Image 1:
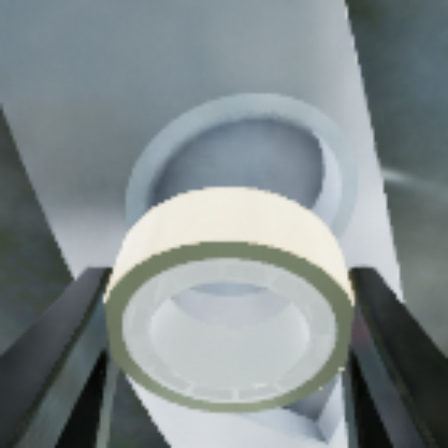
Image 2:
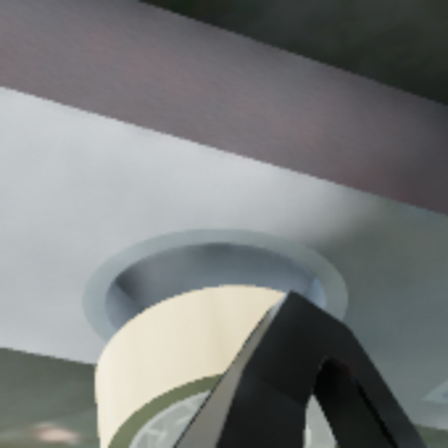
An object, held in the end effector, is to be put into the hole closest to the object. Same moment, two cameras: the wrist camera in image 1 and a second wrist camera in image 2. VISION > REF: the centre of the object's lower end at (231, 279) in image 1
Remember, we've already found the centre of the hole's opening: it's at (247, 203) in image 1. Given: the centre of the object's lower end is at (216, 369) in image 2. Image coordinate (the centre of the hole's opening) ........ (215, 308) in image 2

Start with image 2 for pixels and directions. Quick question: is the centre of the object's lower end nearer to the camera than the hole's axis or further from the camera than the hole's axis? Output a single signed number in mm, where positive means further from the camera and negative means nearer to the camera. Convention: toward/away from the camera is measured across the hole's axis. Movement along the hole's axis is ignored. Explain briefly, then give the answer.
Image 2: leading end at (216, 369), hole at (215, 308)
Image 1: leading end at (231, 279), hole at (247, 203)
Let g be the gap along the axis, d the offset away from image 2's camera, and s the offset to the right in image 2
s ≈ 0.1 mm
In image 2 it looks 10.7 mm out along the axis: 0.84 g + 0.54 d = 10.7
In image 1 it looks -9.4 mm across the axis (right is positive): 0.96 d - 0.27 s = -9.4
Solving: g = 19.0 mm, d = -9.8 mm
Final answer: -9.8
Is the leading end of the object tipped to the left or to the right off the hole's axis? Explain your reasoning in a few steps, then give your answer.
Leading end at (216, 369)
10 mm back along its center line: (226, 416)
If it were straight, that would be at (217, 422)
The difference has a component of 8.6 px to the right
At about 5.98 px/mm, that's 8.6 / 5.98 = 1.4 mm
Its back end leans asin(1.4 / 10) = 8° that way, so its leading end points to the left
Final answer: Left
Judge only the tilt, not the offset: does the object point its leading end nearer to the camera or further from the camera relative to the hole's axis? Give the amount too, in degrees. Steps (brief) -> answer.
Leading end at (216, 369)
10 mm back along its center line: (226, 416)
If it were straight, that would be at (217, 422)
The difference has a component of 4.7 px nearer to the camera
At about 2.6 px/mm, that's 4.7 / 2.6 = 1.8 mm
Its back end leans asin(1.8 / 10) = 10° that way, so its leading end points further from the camera
Final answer: Further, 10°
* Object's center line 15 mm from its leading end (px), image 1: (229, 330)
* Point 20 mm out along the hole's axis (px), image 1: (273, 253)
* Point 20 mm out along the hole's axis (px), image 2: (217, 401)
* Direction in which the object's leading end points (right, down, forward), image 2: [-0.17, -0.69, 0.70]
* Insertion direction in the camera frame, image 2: [-0.03, -0.82, 0.58]
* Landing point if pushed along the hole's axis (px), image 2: (215, 280)
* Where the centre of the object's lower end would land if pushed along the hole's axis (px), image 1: (212, 230)
